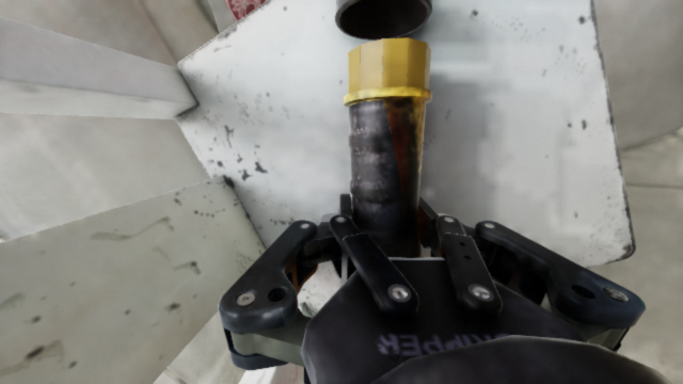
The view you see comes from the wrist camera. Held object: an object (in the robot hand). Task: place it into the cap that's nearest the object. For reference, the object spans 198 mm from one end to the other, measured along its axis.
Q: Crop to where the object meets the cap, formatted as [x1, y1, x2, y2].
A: [240, 0, 590, 350]
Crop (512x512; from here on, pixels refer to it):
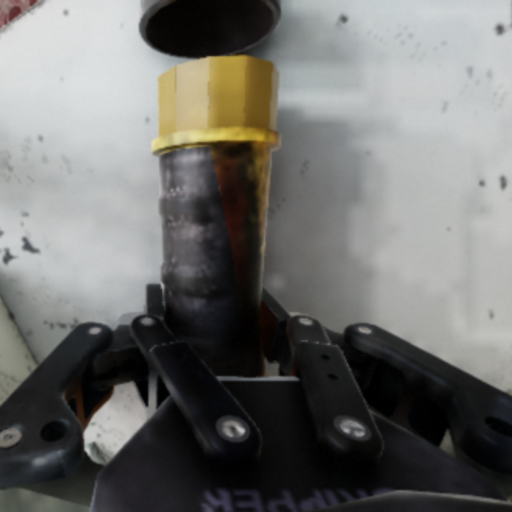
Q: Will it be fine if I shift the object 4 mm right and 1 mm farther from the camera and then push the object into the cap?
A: No. That move goes the wrong way. Move the object 4 mm left and 1 mm farther from the camera. Then push it straight in.
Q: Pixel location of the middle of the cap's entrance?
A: (207, 30)
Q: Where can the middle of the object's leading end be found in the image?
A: (215, 80)
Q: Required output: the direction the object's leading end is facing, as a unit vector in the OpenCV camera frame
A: [-0.03, -0.97, -0.23]
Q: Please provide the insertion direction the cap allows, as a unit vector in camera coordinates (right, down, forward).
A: [-0.01, -0.97, -0.23]
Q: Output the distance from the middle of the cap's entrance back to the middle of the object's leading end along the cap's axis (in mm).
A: 18
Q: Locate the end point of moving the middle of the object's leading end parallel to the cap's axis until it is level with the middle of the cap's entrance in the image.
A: (217, 28)
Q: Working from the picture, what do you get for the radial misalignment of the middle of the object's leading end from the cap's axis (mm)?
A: 4
